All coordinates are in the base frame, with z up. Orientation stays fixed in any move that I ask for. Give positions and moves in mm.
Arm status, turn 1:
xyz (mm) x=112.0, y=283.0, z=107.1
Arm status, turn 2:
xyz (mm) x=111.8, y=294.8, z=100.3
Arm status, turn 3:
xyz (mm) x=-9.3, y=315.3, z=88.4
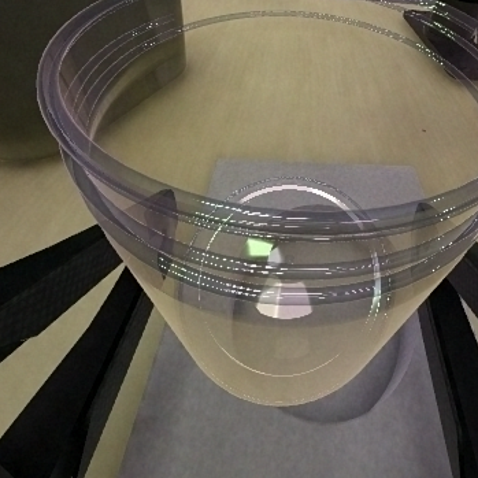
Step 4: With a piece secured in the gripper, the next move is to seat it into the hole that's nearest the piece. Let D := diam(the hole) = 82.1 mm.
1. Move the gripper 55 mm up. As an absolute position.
x=-9.3, y=315.3, z=143.4
